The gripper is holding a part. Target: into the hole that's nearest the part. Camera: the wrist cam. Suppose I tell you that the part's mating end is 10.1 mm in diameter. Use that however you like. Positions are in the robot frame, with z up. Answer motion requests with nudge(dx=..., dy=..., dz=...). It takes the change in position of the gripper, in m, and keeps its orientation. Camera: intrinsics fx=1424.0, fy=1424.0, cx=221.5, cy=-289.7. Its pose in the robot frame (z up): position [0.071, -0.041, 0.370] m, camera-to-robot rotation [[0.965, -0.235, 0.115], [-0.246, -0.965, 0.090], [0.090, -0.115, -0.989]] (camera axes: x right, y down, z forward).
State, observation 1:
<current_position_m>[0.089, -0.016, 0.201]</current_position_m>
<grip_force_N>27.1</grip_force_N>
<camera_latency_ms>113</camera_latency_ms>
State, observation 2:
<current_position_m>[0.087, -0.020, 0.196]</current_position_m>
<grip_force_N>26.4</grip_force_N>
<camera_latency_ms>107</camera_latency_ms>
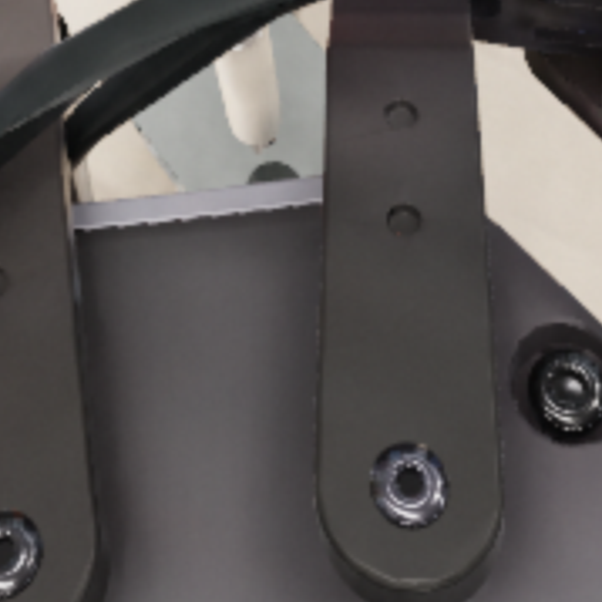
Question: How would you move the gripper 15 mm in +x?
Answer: nudge(dx=0.015, dy=0.000, dz=0.000)

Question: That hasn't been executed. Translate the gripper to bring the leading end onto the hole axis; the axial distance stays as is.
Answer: nudge(dx=0.000, dy=-0.003, dz=0.002)

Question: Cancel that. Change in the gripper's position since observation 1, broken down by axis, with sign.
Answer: [-0.002, -0.004, -0.005]

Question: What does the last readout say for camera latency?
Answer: 107 ms
